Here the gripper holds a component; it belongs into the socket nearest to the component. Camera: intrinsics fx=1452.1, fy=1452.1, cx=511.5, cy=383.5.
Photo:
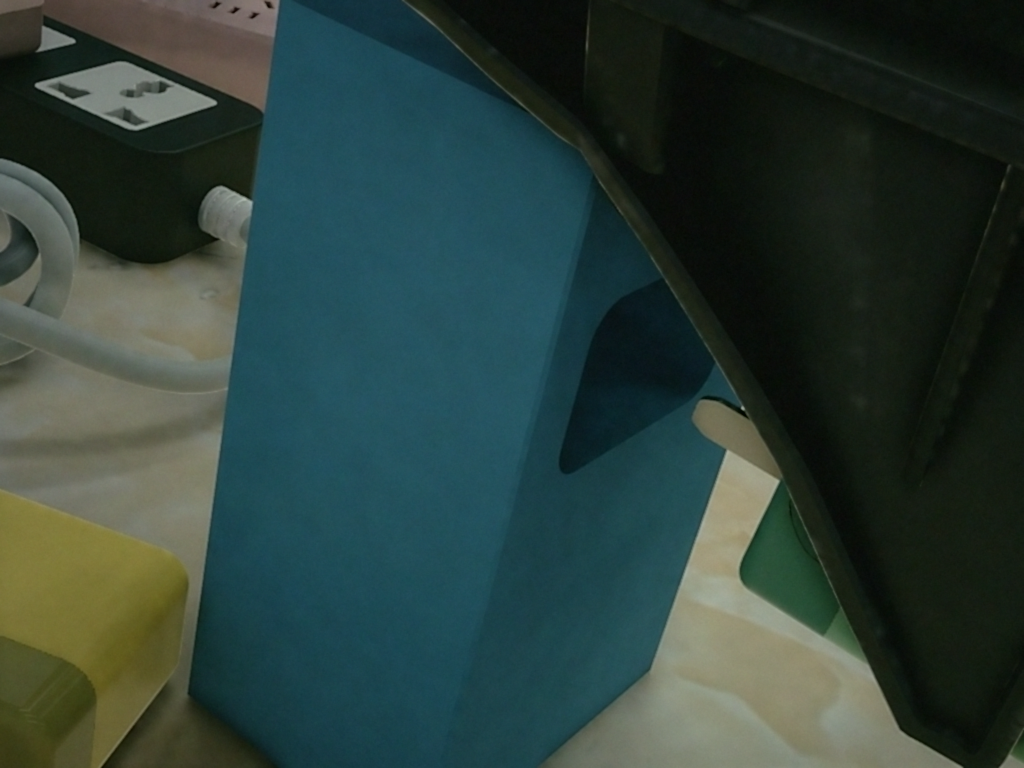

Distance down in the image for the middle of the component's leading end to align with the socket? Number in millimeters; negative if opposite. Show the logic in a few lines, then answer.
Leading end at (717, 386), socket at (659, 353)
Gap along the axis ≈ 9.8 mm
Pushed straight in, it lands at (658, 354)
Its miss has a component of 0.8 px down in the image
Scale that way ≈ 7.14 px/mm
Offset = 0.8 / 7.14 = 0.1 mm
Answer: -0.1

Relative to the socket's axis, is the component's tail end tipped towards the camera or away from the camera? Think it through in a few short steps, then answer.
If it were straight, the component would be seen about 71° from end-on
It's seen about 79° from end-on
Its tail end leans 79 - 71 = 8° away from the camera, so its leading end points towards the camera
Answer: Away

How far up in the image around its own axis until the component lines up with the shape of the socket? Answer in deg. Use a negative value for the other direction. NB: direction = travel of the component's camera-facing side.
6

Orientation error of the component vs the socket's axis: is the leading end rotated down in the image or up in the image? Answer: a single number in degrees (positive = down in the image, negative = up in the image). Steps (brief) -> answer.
Leading end at (717, 386)
10 mm back along its center line: (780, 423)
If it were straight, that would be at (779, 419)
The difference has a component of 2.5 px down in the image
At about 7.43 px/mm, that's 2.5 / 7.43 = 0.3 mm
Its tail end leans asin(0.3 / 10) = 2° that way, so its leading end points up in the image
Answer: -2
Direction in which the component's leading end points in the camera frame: [-0.81, -0.50, 0.30]
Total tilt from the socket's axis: 8 deg
